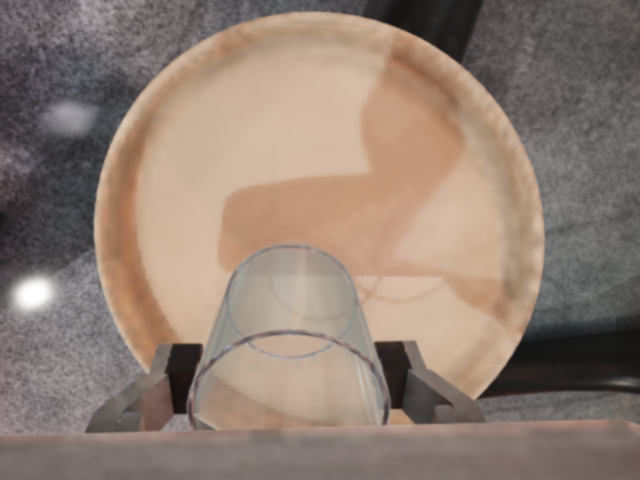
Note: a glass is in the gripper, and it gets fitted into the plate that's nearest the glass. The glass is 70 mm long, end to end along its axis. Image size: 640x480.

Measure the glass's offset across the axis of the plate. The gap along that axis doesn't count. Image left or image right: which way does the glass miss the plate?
Image left

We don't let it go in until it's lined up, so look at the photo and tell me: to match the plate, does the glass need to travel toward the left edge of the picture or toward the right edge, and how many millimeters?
Toward the right edge, 16 mm

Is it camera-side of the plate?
No.

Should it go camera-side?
Yes.

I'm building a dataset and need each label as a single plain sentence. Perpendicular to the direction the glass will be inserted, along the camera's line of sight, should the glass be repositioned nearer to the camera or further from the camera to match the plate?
It should be repositioned nearer to the camera.

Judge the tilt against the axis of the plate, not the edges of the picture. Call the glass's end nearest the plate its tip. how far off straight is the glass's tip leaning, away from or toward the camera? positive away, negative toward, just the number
-10°
